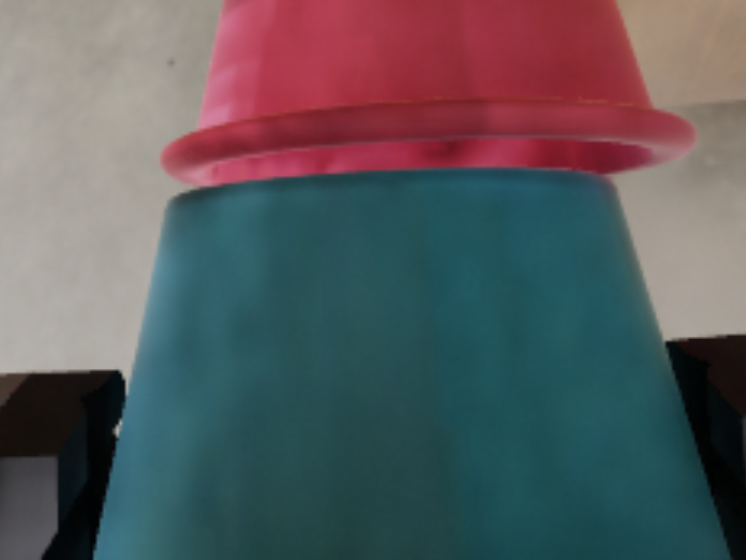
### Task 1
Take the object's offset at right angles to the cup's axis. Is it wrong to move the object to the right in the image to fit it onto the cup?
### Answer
No
